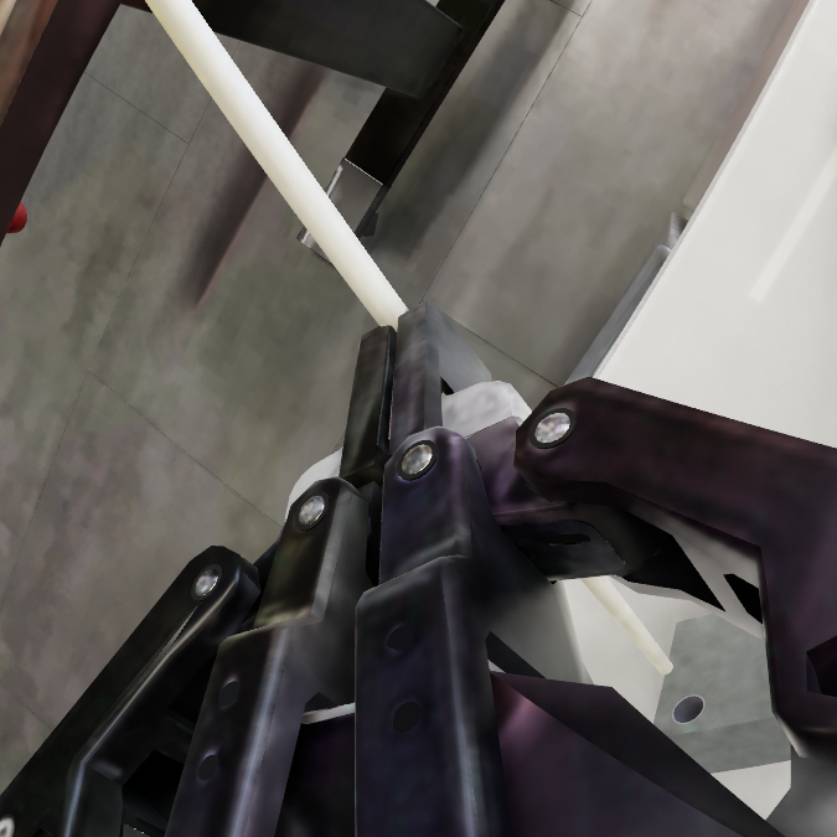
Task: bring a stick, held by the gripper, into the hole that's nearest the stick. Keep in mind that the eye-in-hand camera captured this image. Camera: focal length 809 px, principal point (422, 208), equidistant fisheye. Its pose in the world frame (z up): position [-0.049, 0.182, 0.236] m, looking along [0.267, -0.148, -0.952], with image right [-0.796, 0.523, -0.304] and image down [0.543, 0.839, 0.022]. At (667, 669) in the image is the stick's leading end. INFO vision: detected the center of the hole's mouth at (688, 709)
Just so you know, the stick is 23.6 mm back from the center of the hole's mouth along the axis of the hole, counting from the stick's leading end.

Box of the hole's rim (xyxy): [673, 696, 703, 722]
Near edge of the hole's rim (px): (695, 718)
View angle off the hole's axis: 44°
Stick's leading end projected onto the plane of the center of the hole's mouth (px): (707, 717)

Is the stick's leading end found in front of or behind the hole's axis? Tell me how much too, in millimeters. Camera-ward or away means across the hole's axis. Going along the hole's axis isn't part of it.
7 mm in front

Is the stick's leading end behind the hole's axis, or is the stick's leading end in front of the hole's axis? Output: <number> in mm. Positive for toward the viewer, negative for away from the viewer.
7

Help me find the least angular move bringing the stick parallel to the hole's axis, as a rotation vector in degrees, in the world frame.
[7, 1, 3]

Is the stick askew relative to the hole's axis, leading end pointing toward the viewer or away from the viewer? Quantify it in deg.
8° away

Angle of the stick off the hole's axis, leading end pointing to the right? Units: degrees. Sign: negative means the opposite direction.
0

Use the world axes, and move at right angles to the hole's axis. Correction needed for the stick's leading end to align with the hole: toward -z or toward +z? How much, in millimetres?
6 mm -z

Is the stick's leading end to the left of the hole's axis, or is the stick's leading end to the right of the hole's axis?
Right

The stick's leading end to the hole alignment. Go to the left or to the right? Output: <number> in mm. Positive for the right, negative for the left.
-2

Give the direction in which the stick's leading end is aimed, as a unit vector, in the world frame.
[0.06, 0.92, -0.38]

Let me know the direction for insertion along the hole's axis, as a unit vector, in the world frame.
[0.00, 0.96, -0.26]
